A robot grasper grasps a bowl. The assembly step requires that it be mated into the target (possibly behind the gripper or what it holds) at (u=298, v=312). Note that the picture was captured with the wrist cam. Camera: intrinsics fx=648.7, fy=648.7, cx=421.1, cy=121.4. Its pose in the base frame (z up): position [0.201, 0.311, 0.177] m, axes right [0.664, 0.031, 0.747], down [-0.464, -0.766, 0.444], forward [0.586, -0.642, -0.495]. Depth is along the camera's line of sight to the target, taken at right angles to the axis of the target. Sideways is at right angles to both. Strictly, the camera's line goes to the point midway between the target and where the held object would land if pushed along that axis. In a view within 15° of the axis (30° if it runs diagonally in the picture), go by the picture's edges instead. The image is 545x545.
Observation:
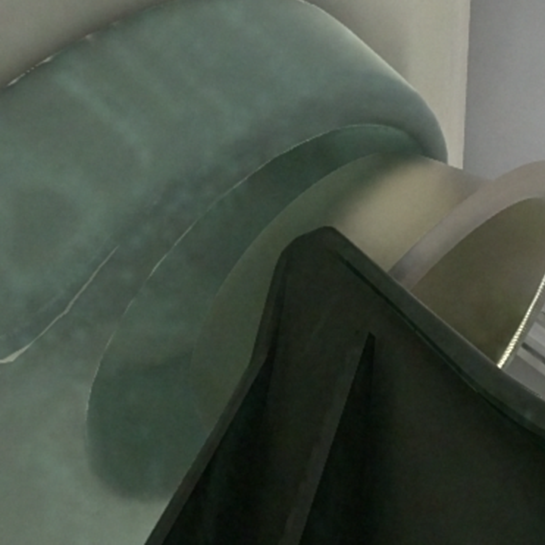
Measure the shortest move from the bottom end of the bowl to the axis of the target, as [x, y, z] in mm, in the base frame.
[-10.3, -5.0, 0.0]
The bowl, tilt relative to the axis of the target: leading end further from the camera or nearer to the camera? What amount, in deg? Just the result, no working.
Nearer, 1.1°
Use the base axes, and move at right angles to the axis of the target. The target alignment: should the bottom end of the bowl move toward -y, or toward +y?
-y
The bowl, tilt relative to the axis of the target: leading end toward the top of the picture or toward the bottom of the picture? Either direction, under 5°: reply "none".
none
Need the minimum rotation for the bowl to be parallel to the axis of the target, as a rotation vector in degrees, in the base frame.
[-1, 1, 0]
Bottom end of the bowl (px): (328, 285)
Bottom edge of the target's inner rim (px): (138, 500)
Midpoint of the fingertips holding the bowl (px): (388, 254)
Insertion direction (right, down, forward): [-0.75, -0.44, 0.49]
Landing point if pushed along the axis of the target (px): (323, 281)
